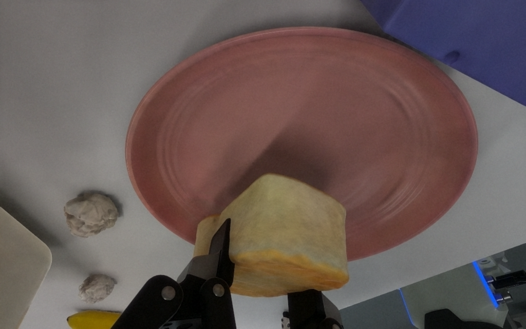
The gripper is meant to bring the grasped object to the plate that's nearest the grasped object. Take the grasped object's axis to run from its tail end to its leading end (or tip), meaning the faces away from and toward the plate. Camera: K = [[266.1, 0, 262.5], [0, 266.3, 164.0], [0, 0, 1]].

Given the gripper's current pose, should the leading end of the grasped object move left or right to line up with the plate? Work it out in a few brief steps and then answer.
Leading end at [262, 221], plate at [291, 198]
Gap along the axis ≈ 11.2 mm
Pushed straight in, it lands at [263, 206]
Its miss has a component of 28.1 px left
Scale that way ≈ 1.58 px/mm
Offset = 28.1 / 1.58 = 17.8 mm
Answer: Right
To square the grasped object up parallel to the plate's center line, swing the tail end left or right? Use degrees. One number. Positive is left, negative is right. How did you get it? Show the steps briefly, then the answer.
Leading end at [262, 221]
30 mm back along its center line: [253, 271]
If it were straight, that would be at [259, 268]
The difference has a component of 6.8 px left
At about 1.83 px/mm, that's 6.8 / 1.83 = 3.7 mm
Its tail end leans asin(3.7 / 30) = 7° that way, so its leading end points right
Answer: -7
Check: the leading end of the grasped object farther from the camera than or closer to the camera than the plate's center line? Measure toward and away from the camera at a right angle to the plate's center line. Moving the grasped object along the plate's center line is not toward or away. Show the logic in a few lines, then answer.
Leading end at [262, 221], plate at [291, 198]
Gap along the axis ≈ 11.2 mm
Pushed straight in, it lands at [263, 206]
Its miss has a component of 8.6 px farther from the camera
Scale that way ≈ 0.96 px/mm
Offset = 8.6 / 0.96 = 9.0 mm
Answer: Farther
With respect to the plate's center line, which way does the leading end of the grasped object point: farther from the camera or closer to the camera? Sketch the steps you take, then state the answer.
Leading end at [262, 221]
30 mm back along its center line: [253, 271]
If it were straight, that would be at [259, 268]
The difference has a component of 3.5 px farther from the camera
At about 0.79 px/mm, that's 3.5 / 0.79 = 4.4 mm
Its tail end leans asin(4.4 / 30) = 8° that way, so its leading end points closer to the camera
Answer: Closer
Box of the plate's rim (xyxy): [129, 36, 471, 266]
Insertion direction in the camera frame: [0.05, -0.71, 0.71]
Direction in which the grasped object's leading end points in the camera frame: [0.17, -0.80, 0.58]
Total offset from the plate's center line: 19.9 mm
